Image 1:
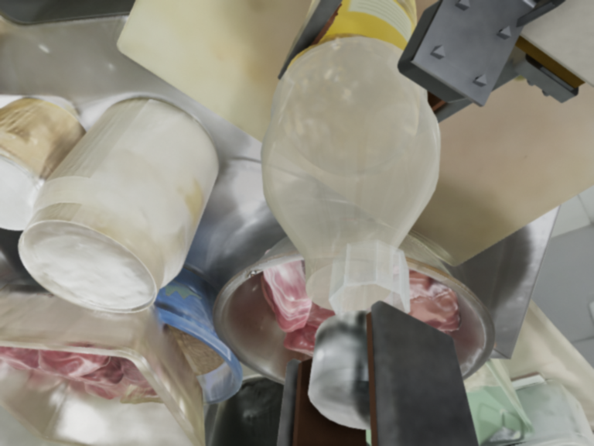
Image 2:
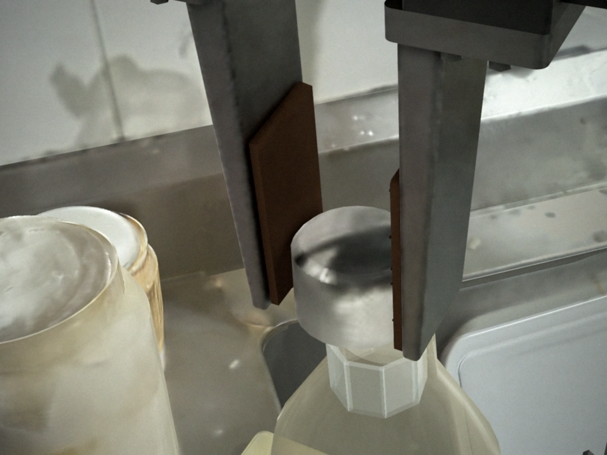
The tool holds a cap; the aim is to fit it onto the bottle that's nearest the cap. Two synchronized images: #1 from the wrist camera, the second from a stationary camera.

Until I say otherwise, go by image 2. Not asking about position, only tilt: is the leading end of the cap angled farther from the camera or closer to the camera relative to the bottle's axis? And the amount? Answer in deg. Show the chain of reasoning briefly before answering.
Leading end at (357, 305)
20 mm back along its center line: (356, 238)
If it were straight, that would be at (352, 239)
The difference has a component of 0.5 px farther from the camera
At about 2.66 px/mm, that's 0.5 / 2.66 = 0.2 mm
Its tail end leans asin(0.2 / 20) = 1° that way, so its leading end points closer to the camera
Final answer: closer, 1 degree

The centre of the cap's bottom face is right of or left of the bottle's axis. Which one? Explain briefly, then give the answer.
Leading end at (357, 305), bottle at (376, 335)
Gap along the axis ≈ 10.1 mm
Pushed straight on, it lands at (359, 337)
Its miss has a component of 17.0 px left
Scale that way ≈ 4.09 px/mm
Offset = 17.0 / 4.09 = 4.2 mm
Final answer: left

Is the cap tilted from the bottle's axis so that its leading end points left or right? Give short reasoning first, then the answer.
Leading end at (357, 305)
20 mm back along its center line: (356, 238)
If it were straight, that would be at (352, 239)
The difference has a component of 3.6 px right
At about 4.43 px/mm, that's 3.6 / 4.43 = 0.8 mm
Its tail end leans asin(0.8 / 20) = 2° that way, so its leading end points left
Final answer: left
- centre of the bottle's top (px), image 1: (369, 305)
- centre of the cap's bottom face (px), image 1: (366, 342)
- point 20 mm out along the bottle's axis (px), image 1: (366, 365)
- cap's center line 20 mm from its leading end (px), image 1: (363, 406)
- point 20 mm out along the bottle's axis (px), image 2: (372, 271)
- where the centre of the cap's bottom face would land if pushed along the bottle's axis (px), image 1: (367, 313)

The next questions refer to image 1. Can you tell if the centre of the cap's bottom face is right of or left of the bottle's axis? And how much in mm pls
left, 0.5 mm
